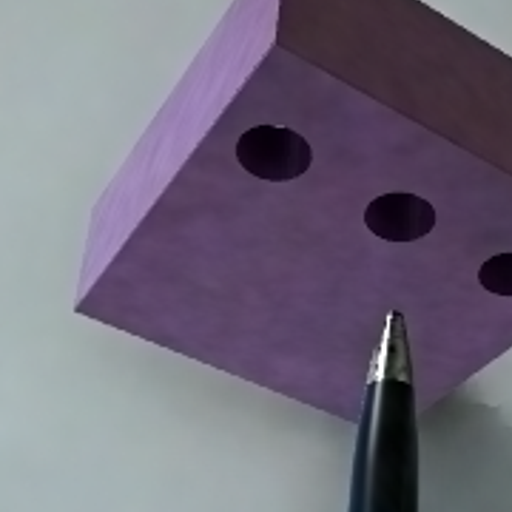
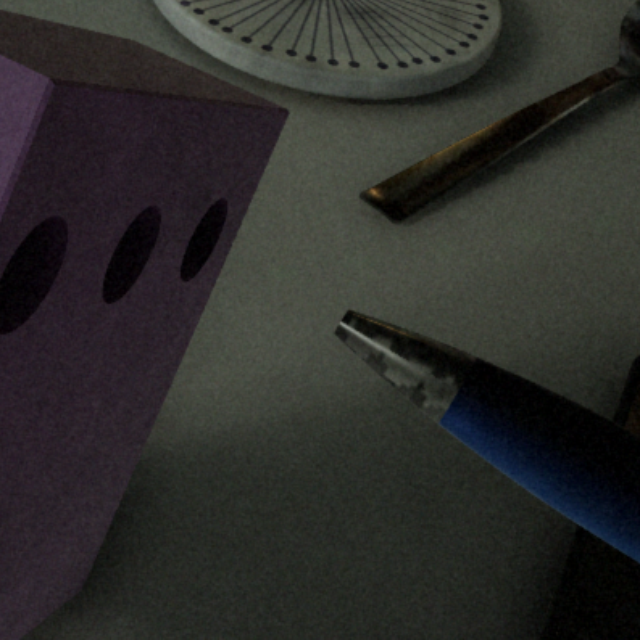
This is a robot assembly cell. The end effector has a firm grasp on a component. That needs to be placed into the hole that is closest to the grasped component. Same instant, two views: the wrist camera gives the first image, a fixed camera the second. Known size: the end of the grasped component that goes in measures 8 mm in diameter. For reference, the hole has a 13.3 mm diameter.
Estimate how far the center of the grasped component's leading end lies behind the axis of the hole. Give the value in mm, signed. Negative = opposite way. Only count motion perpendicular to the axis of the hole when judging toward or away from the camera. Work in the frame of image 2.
-5
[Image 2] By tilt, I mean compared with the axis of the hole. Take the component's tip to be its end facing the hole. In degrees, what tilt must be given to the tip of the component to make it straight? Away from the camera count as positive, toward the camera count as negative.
+4°
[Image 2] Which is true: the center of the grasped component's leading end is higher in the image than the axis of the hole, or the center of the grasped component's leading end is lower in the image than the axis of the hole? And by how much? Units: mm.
Higher, 4 mm
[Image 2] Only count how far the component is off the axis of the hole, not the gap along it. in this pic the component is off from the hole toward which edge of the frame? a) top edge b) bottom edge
a
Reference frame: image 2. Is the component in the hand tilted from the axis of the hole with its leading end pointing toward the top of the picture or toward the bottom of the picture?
Up
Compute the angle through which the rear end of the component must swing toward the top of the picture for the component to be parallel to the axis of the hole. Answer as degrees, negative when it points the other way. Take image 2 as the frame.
4
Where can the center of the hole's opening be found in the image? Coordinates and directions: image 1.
(399, 217)
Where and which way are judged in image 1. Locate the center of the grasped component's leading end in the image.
(394, 316)
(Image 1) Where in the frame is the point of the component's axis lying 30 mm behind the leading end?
(385, 476)
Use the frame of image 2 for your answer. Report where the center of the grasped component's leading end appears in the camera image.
(341, 321)
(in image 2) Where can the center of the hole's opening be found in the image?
(132, 254)
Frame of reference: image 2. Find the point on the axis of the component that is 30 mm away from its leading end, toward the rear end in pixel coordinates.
(590, 469)
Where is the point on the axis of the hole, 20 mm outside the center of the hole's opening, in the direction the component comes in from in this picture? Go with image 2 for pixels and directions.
(276, 329)
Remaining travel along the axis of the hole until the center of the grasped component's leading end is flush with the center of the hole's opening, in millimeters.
27 mm
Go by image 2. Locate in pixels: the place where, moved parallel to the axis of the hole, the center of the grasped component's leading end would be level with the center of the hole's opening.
(136, 218)
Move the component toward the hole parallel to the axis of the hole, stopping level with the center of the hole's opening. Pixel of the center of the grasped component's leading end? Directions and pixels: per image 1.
(399, 193)
